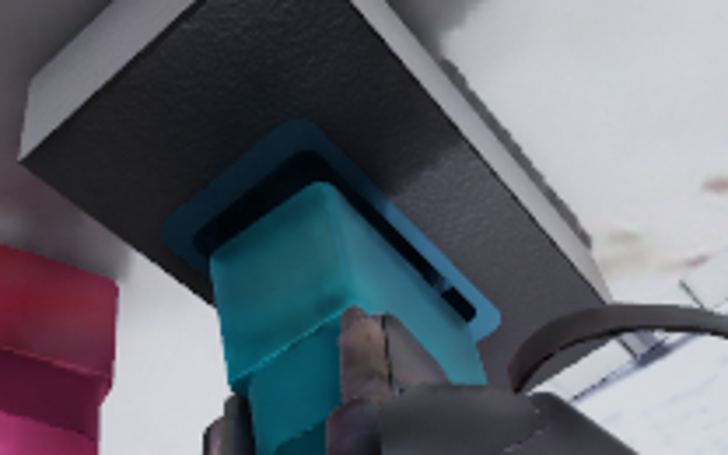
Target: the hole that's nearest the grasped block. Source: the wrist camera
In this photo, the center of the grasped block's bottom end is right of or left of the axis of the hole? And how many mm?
0 mm
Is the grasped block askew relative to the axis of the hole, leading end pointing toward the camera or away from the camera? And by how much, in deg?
Toward, 4°
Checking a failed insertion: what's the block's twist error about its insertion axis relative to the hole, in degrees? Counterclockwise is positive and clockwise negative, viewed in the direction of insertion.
-3°
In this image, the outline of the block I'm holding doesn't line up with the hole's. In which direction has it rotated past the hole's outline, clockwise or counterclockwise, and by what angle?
Clockwise, 3°.
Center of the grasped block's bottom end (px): (348, 297)
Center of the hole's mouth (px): (343, 280)
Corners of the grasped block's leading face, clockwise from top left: (201, 258), (322, 174), (475, 330), (369, 392)
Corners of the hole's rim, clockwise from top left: (184, 241), (307, 142), (482, 314), (370, 389)
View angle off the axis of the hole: 40°
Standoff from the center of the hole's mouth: 7 mm
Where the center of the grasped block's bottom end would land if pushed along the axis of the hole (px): (344, 278)
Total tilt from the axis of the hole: 4°
